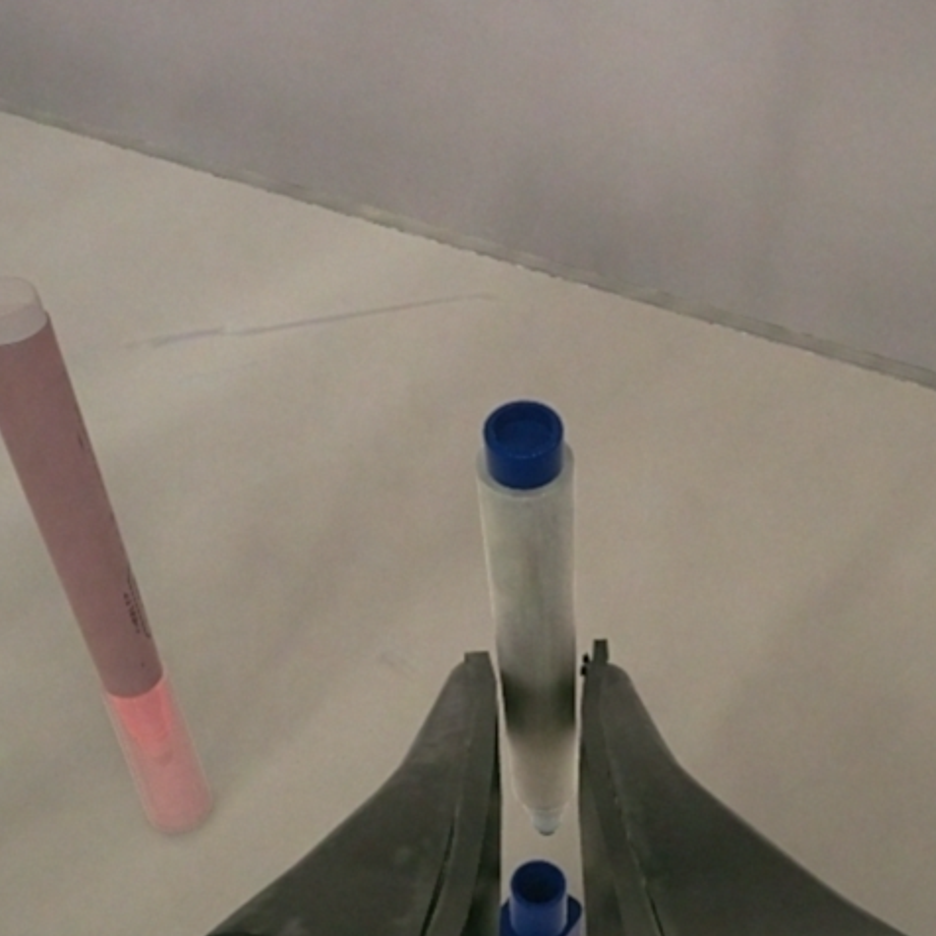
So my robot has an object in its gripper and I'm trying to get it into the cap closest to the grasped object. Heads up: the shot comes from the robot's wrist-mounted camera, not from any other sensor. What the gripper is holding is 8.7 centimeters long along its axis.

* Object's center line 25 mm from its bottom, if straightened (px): [548, 722]
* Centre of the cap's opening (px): [538, 883]

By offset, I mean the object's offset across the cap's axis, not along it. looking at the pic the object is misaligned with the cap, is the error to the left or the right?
to the right

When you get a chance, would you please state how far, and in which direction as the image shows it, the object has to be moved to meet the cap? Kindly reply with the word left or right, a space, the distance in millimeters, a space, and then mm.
left 1.4 mm

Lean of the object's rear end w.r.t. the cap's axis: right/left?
Left
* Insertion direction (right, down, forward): [0.01, 0.71, 0.70]

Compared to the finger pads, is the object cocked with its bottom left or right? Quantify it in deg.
0°

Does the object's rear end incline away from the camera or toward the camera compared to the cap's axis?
Toward

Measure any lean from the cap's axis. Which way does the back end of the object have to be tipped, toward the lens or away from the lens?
Away from the lens
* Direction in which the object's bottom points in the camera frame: [0.04, 0.57, 0.82]
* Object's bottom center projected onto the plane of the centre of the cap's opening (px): [547, 866]

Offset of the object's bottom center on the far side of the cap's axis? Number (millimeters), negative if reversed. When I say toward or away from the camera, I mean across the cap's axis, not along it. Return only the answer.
+3.0

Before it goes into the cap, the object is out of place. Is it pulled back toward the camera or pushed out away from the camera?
Pushed out
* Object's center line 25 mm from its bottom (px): [542, 750]
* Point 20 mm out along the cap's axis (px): [538, 806]
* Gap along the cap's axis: 10.3 mm
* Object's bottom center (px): [547, 829]
